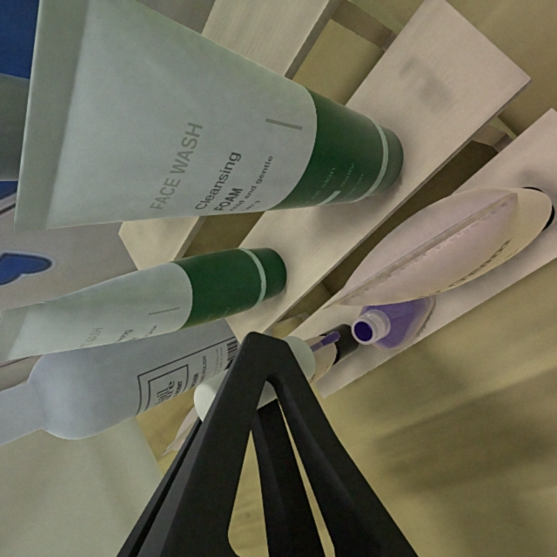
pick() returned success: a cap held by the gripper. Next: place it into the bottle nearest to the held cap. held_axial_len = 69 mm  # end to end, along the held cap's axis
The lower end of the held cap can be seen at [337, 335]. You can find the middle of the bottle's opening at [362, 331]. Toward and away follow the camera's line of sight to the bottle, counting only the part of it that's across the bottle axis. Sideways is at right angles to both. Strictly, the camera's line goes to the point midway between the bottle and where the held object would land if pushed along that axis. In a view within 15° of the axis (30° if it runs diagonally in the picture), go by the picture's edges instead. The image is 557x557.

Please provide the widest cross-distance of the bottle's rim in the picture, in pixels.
21 px

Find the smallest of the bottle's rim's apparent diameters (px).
17 px

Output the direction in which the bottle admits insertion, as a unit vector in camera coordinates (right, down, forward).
[0.65, -0.19, 0.73]

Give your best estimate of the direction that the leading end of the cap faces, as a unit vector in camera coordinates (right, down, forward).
[0.65, -0.19, 0.73]

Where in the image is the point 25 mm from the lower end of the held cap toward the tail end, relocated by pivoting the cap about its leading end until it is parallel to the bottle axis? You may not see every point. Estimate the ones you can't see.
[300, 355]

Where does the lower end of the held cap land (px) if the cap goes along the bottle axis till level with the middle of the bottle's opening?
[353, 325]

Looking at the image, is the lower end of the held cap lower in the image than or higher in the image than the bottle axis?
higher

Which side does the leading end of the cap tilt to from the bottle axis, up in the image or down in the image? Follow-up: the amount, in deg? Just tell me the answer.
up, 0.4°

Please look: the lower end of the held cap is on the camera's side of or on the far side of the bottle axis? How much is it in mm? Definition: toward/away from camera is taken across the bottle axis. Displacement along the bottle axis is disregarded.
far side, 2.6 mm

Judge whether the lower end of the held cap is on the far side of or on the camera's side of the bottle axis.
far side
